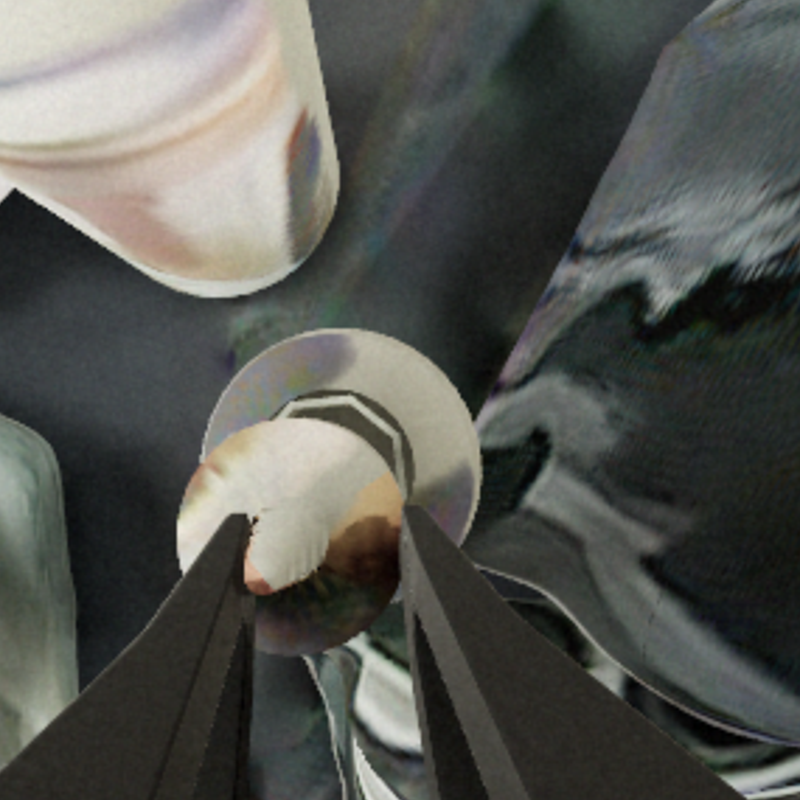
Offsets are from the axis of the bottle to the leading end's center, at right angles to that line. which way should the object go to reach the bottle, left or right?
right
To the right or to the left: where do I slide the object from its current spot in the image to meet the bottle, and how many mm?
To the right, 3.9 mm
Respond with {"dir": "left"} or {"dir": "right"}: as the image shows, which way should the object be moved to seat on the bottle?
{"dir": "right"}
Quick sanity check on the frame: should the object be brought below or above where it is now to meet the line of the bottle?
Above
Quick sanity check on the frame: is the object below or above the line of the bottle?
Below
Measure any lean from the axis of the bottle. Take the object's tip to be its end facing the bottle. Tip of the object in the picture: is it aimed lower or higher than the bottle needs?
higher
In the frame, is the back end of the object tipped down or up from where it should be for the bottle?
down
